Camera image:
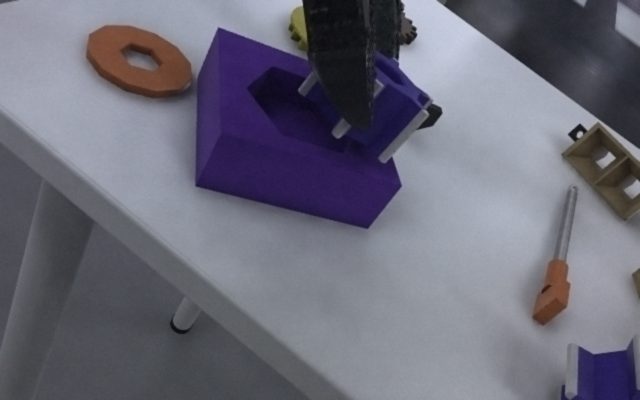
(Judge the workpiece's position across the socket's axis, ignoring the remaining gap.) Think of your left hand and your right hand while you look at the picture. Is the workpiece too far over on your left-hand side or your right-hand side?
It's too far over on the right-hand side.
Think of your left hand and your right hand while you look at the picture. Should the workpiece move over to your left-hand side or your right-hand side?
It should move over to the left-hand side.
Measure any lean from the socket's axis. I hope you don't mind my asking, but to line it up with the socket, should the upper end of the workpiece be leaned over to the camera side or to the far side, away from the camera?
Camera side
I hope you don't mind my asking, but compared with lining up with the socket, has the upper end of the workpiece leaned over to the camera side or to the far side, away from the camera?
Far side
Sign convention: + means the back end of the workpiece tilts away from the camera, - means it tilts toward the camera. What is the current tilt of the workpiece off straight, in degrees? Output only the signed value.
+10
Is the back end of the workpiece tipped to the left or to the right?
right
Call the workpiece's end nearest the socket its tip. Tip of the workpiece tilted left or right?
Left
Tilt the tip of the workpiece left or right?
Right
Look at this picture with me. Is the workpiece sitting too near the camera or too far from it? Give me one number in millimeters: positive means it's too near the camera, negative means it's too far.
+2.0 mm
